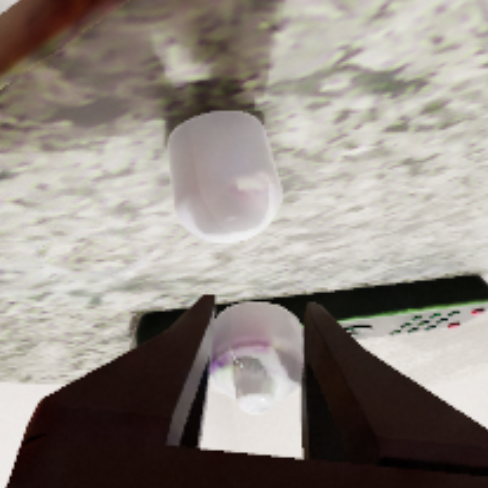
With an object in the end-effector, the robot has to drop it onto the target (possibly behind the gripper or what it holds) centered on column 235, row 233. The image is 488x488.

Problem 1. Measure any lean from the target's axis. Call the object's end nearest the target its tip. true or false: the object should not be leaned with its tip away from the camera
true
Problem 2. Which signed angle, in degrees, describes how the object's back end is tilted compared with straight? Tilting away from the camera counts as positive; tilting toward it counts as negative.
-29°
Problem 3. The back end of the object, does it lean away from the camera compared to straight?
No
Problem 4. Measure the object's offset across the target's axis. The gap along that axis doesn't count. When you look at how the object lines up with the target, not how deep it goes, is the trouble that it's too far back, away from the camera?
No
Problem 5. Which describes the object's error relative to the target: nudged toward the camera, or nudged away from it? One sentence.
It's nudged toward the camera.
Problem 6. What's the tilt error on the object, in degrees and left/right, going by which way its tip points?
10° right
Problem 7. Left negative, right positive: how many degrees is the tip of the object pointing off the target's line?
10°
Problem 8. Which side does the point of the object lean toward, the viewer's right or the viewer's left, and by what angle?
The viewer's right, 10°
